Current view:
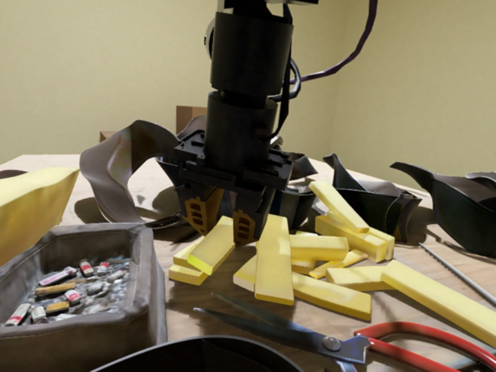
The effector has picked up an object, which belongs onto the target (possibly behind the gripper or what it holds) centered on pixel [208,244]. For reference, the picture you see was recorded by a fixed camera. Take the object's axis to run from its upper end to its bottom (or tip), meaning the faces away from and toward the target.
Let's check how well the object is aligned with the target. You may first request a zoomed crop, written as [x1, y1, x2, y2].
[130, 180, 290, 340]
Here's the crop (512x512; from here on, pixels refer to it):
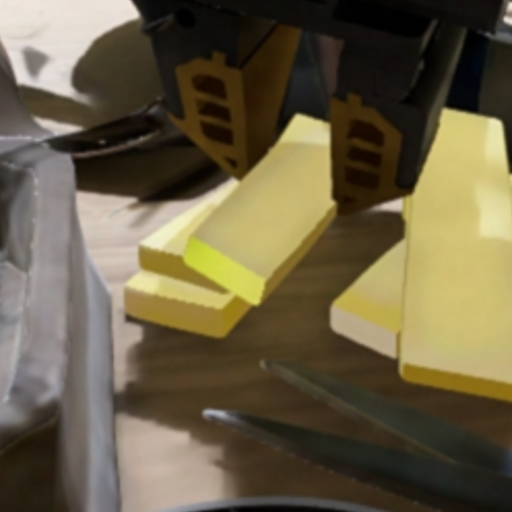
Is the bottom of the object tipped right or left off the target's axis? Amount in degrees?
left, 8°
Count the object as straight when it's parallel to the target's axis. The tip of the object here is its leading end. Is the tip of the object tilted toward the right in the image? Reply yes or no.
no
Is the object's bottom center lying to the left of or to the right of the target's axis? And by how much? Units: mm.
right, 10.7 mm
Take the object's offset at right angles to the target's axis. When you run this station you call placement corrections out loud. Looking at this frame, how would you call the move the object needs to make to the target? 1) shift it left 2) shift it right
1
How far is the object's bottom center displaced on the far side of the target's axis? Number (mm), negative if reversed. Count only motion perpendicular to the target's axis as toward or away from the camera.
-18.4
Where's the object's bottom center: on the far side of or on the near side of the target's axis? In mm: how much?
near side, 18.4 mm
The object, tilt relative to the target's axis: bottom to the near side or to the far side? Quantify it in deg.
far side, 6°
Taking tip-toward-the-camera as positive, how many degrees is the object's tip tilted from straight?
-6 degrees
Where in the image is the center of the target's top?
(251, 205)
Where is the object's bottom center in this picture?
(284, 210)
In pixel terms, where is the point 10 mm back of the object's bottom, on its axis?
(290, 183)
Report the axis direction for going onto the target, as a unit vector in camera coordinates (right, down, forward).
[-0.06, 0.97, 0.24]
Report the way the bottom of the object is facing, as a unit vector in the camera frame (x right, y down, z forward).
[-0.21, 0.92, 0.32]
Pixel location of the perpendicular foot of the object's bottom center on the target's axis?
(252, 185)
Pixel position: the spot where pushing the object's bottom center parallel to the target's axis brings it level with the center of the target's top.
(283, 232)
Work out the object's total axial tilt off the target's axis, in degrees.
10°
